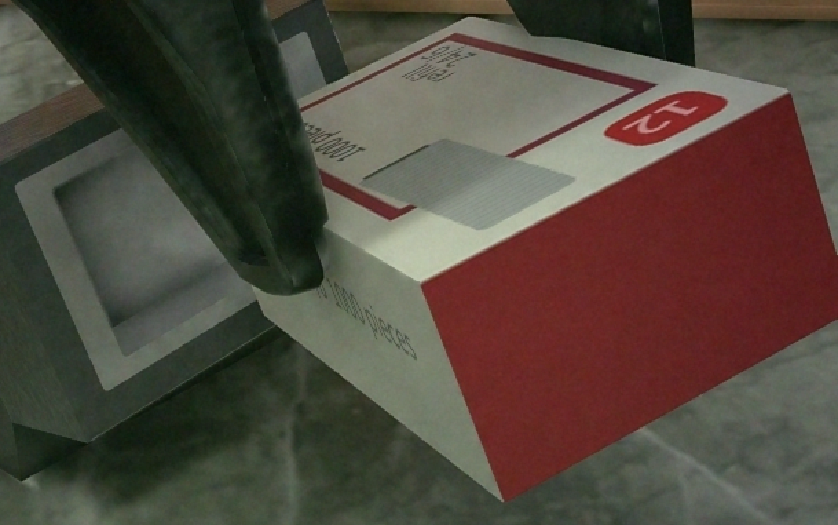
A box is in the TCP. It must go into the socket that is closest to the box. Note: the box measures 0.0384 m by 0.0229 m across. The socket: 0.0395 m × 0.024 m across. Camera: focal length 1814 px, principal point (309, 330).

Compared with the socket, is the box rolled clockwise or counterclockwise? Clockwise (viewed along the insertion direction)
Counterclockwise

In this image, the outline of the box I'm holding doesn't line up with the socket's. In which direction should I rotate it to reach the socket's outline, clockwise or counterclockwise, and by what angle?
Clockwise, 2°.

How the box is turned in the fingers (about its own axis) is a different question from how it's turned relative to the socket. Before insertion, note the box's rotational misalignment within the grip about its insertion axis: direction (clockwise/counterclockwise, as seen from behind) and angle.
Counterclockwise, 5°

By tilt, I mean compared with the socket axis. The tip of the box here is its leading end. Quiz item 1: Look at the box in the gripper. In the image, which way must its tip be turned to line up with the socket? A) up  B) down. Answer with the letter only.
B

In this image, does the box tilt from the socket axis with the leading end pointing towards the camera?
No

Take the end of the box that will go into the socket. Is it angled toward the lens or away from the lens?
Away from the lens

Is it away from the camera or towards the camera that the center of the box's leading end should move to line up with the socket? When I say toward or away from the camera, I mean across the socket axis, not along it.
Towards

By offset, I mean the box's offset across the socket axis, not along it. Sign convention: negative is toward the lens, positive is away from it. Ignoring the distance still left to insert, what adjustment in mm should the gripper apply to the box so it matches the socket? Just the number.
-7.3

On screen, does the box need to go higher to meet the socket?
No

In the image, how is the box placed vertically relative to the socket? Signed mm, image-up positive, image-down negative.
+5.6 mm
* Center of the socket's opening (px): (208, 206)
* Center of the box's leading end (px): (367, 166)
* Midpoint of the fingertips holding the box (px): (425, 179)
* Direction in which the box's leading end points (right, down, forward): [-0.34, -0.25, 0.91]

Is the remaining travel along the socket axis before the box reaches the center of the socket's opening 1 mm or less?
No
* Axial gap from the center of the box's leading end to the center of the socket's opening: 0.0250 m
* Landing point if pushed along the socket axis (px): (255, 165)
